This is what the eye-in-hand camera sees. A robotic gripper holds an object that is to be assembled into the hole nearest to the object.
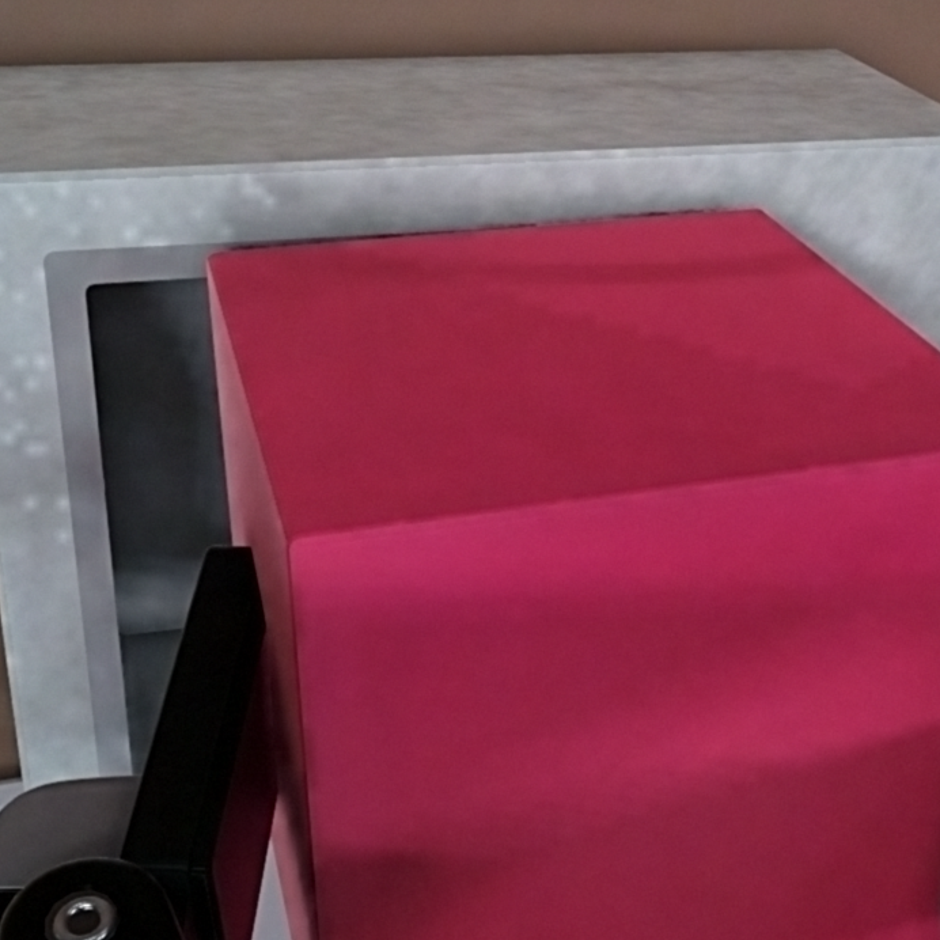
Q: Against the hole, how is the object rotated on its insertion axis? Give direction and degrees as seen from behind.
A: Anticlockwise 2°

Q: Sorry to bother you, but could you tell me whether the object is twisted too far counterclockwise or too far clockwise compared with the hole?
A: Counterclockwise

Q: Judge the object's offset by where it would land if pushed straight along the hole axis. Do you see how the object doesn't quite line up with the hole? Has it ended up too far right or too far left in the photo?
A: It's ended up too far right.

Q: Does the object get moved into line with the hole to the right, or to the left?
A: left

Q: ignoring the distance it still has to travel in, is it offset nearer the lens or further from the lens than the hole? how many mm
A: nearer the lens, 2 mm

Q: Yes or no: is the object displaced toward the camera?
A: Yes
